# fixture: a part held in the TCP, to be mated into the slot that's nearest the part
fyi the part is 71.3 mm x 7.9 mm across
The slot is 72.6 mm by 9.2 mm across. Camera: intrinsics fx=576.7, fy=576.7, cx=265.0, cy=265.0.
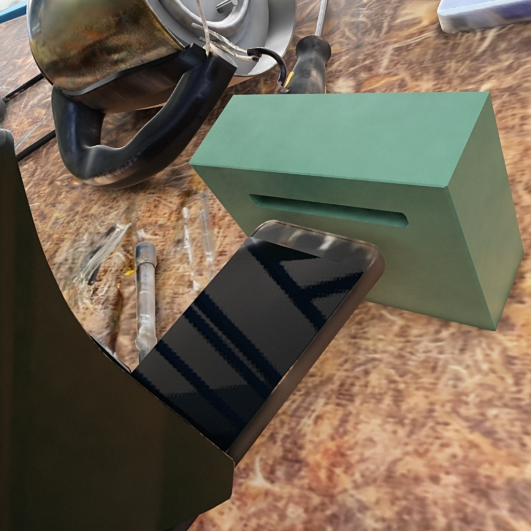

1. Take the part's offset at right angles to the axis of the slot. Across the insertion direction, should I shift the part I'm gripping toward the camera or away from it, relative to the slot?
I should shift it toward the camera.
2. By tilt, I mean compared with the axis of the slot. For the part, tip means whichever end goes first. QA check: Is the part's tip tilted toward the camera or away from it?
The tip is tilted 4° toward the camera.
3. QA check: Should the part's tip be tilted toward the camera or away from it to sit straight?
The tip should be tilted 4° away from the camera.
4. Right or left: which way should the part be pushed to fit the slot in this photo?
It should be pushed to the left.
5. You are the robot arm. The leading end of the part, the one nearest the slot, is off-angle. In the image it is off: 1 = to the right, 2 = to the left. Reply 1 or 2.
1
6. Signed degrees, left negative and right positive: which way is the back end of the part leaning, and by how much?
-11°
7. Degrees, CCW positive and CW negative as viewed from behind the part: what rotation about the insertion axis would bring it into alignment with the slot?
-11°
